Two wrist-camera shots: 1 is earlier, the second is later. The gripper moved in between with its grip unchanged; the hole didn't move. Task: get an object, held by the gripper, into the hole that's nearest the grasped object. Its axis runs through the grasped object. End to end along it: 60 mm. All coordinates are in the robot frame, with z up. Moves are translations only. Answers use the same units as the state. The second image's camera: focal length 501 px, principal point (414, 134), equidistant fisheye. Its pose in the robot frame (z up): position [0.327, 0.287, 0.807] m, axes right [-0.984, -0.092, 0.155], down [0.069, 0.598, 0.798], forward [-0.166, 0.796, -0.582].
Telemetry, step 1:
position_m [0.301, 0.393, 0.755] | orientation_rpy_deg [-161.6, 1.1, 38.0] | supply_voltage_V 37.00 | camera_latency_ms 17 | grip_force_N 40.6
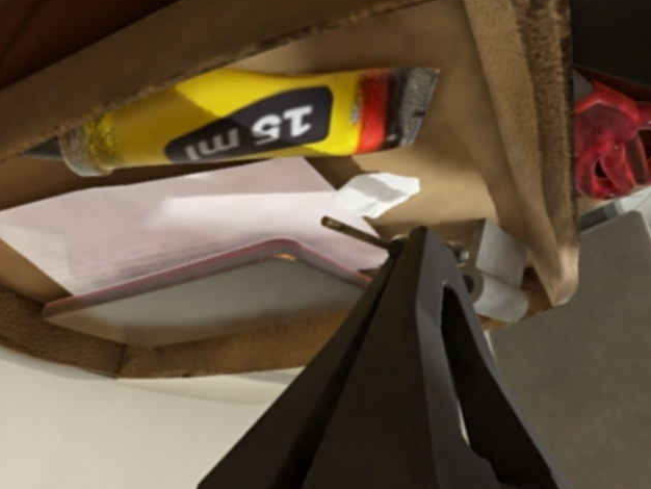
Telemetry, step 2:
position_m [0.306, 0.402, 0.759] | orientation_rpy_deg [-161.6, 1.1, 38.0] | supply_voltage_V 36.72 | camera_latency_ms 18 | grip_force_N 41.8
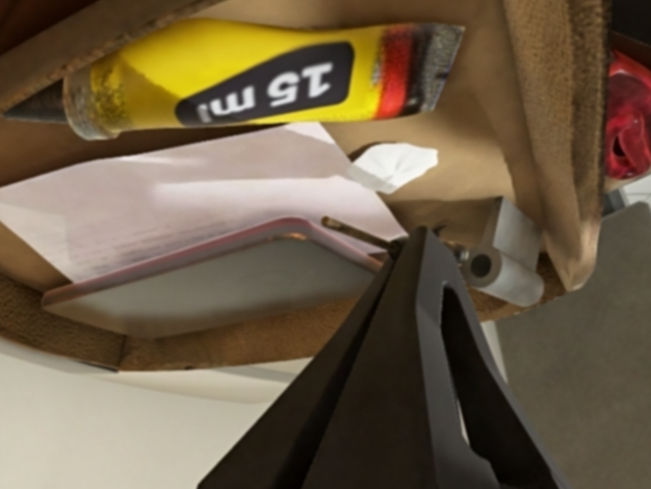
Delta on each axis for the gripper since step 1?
[0.005, 0.009, 0.004]

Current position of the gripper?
[0.306, 0.402, 0.759]
